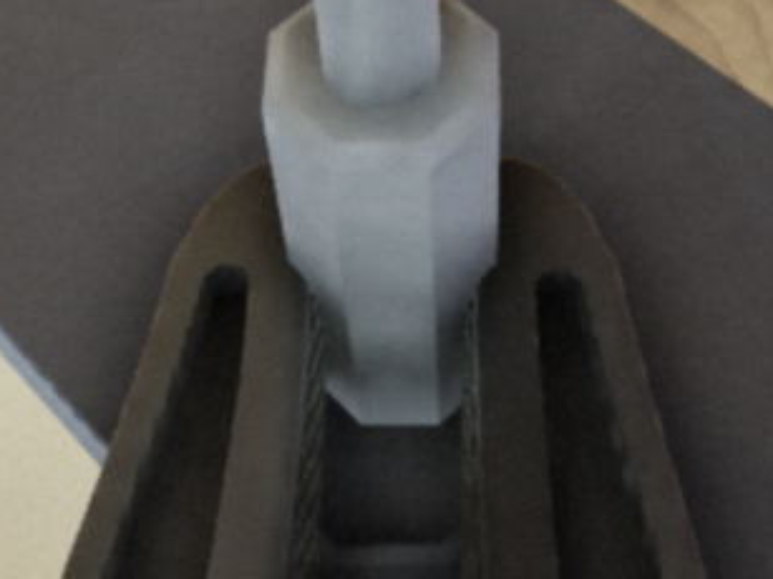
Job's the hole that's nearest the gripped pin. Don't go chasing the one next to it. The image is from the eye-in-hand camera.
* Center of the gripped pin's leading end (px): [402, 344]
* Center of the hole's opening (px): [391, 421]
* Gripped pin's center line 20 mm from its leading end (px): [390, 183]
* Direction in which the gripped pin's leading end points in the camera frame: [0.03, 0.63, 0.77]
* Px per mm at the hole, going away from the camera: 13.9
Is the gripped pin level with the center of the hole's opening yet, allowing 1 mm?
No
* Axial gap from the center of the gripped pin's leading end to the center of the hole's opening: 0.54 cm
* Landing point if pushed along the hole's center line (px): [414, 378]
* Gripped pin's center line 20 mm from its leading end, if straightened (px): [352, 190]
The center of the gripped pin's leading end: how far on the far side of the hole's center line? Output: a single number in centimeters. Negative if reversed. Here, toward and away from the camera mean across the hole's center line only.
0.23
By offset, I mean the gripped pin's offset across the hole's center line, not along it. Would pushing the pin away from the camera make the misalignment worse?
Yes
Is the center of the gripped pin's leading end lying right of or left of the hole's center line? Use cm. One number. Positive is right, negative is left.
0.24
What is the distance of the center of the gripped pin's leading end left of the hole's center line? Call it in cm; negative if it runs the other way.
-0.24
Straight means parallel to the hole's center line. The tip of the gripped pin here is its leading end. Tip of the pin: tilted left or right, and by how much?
Left by 6°
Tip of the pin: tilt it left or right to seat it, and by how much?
Right by 6°
